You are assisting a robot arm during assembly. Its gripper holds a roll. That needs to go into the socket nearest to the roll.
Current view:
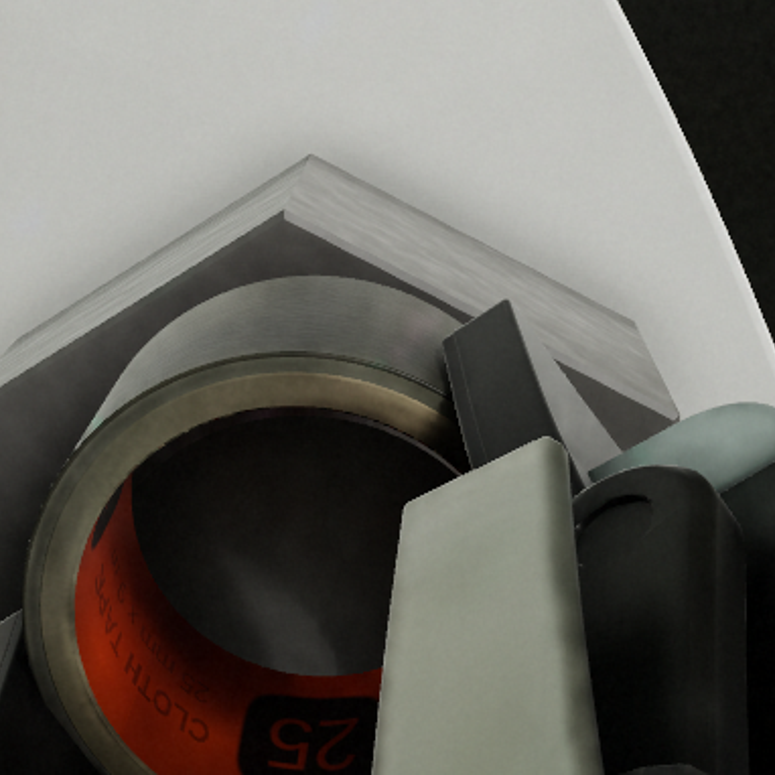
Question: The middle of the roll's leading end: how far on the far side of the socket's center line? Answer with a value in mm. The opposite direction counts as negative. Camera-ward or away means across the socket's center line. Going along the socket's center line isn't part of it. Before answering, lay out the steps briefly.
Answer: Leading end at (318, 502), socket at (306, 623)
Gap along the axis ≈ 8.6 mm
Pushed straight in, it lands at (324, 470)
Its miss has a component of 153.8 px closer to the camera
Scale that way ≈ 8.82 px/mm
Offset = 153.8 / 8.82 = 17.4 mm
=> -17.4
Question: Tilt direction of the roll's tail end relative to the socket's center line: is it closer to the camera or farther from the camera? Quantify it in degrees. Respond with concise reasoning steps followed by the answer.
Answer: Leading end at (318, 502)
20 mm back along its center line: (303, 592)
If it were straight, that would be at (301, 593)
The difference has a component of 1.9 px closer to the camera
At about 10.8 px/mm, that's 1.9 / 10.8 = 0.2 mm
Its tail end leans asin(0.2 / 20) = 1° that way, so its leading end points farther from the camera
=> 1° closer
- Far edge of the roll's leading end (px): (281, 710)
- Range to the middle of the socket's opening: 16.3 cm
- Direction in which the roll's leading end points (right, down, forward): [0.07, -0.24, 0.97]
